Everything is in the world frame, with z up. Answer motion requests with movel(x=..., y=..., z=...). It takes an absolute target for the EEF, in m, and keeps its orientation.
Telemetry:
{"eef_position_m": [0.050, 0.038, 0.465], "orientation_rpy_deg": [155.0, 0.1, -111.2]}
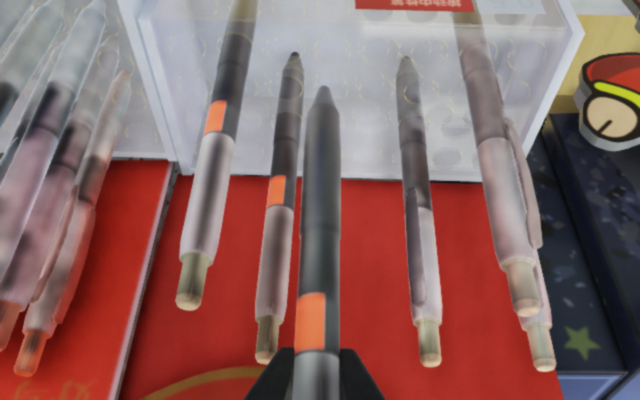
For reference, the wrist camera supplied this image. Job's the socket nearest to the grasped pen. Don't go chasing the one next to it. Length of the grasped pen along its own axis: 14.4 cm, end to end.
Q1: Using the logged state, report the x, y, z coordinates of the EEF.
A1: [0.050, 0.038, 0.465]
